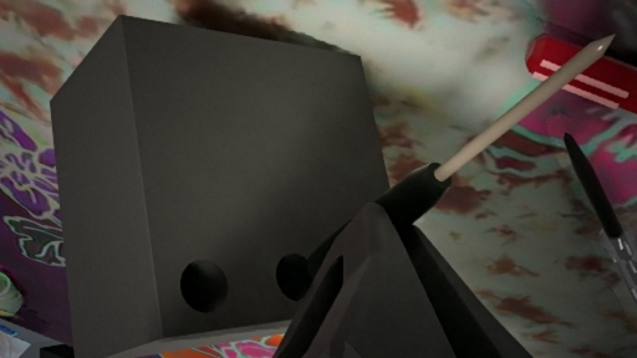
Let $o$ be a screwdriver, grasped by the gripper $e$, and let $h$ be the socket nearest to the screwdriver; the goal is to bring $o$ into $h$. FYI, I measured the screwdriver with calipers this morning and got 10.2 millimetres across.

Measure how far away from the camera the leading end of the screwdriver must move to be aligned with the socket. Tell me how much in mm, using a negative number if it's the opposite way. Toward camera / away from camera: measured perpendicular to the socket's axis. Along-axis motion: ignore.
1.7
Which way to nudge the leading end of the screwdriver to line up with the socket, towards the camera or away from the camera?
away
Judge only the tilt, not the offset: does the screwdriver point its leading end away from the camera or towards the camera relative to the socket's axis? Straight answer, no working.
away
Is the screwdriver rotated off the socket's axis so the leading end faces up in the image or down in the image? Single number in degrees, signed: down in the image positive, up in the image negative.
12
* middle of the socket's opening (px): [296, 277]
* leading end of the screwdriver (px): [319, 271]
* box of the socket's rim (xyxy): [276, 253, 315, 301]
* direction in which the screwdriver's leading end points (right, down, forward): [-0.48, 0.49, 0.73]
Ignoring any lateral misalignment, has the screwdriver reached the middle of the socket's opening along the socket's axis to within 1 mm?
no
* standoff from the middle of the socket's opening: 12.0 mm
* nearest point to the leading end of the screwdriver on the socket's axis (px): [323, 267]
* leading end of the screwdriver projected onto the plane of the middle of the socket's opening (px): [292, 281]
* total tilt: 12 degrees
